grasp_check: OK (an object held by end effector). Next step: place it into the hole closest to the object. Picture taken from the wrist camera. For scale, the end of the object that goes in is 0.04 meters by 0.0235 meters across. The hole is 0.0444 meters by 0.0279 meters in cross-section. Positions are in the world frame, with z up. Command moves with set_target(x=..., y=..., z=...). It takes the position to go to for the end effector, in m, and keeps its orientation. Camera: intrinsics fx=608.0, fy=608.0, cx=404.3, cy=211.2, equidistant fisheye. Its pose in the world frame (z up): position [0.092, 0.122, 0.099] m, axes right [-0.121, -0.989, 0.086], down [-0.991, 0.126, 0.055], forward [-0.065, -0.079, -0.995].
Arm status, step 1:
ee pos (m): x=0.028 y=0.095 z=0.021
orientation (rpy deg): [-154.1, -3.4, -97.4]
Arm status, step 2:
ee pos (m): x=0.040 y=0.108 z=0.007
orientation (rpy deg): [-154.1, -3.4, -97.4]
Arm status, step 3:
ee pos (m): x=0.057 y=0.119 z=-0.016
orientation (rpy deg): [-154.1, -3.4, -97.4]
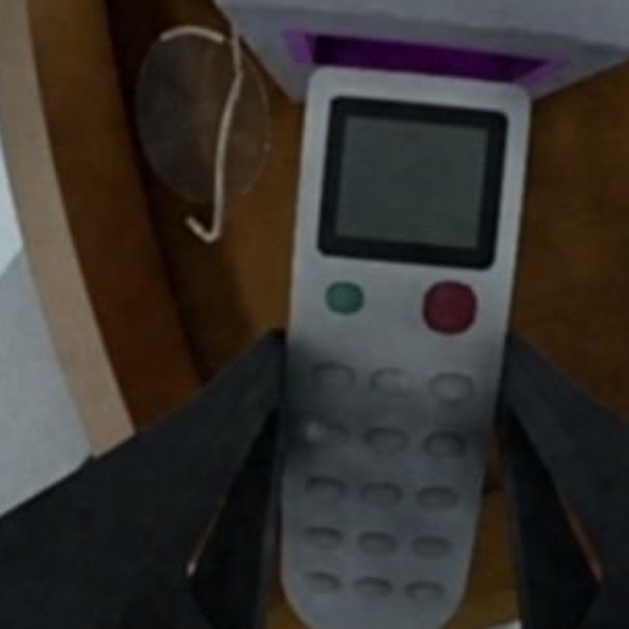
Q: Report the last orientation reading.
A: [-154.1, -3.4, -97.4]
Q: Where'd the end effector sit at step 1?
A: x=0.028 y=0.095 z=0.021
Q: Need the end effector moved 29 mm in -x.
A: set_target(x=0.028, y=0.119, z=-0.016)
